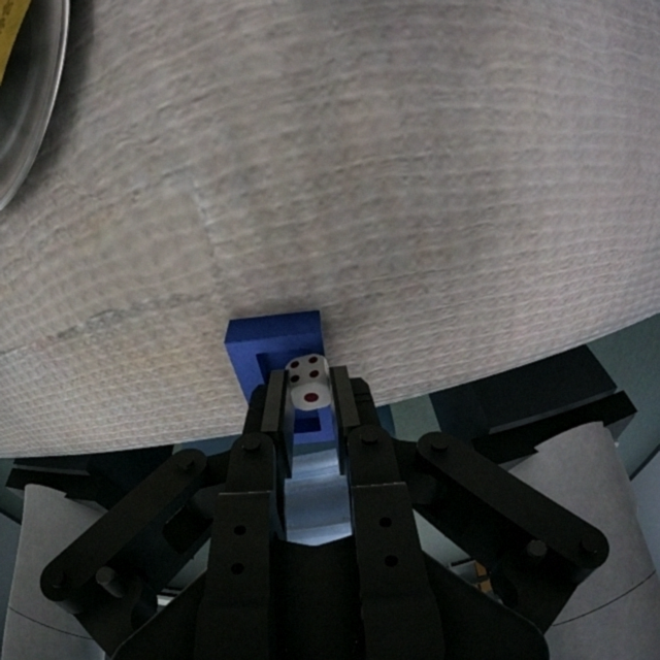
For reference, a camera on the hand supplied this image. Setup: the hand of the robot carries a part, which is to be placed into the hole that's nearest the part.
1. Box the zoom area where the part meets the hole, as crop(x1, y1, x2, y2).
crop(210, 300, 390, 480)
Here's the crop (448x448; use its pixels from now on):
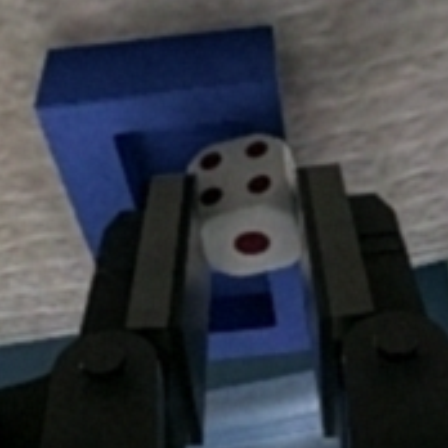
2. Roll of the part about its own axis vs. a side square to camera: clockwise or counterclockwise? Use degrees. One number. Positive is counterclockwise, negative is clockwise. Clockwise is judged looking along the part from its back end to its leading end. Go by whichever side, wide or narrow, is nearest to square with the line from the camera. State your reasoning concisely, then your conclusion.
Across its leading end, its midline runs from [202, 181] to [293, 159]
Square to the camera, that would run from [199, 173] to [294, 167]
So it's rolled about 15° counterclockwise
Answer: 15
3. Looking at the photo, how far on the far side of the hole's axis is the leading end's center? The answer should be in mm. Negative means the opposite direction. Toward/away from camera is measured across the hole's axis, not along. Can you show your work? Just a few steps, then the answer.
Leading end at [247, 170], hole at [186, 172]
Gap along the axis ≈ 2.8 mm
Pushed straight in, it lands at [246, 158]
Its miss has a component of 13.6 px towards the camera
Scale that way ≈ 4.09 px/mm
Offset = 13.6 / 4.09 = 3.3 mm
Answer: -3.3
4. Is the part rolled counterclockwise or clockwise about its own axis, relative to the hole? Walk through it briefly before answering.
Across its leading end, its midline runs from [202, 181] to [293, 159]
Matched to the hole, that would run from [200, 175] to [294, 165]
So it's rolled about 10° counterclockwise
Answer: counterclockwise
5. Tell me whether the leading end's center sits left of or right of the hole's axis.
right
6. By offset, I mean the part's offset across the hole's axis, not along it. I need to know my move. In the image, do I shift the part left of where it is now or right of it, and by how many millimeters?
Left of it, 10.3 mm
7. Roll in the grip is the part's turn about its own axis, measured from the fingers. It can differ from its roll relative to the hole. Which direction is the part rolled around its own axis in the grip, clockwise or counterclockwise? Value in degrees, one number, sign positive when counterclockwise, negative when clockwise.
13
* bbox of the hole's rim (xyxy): [111, 120, 256, 219]
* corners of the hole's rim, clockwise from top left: [111, 133], [241, 120], [256, 208], [138, 219]
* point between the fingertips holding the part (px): [251, 245]
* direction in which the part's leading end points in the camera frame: [-0.09, -0.62, 0.78]
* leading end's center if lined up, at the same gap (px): [186, 184]
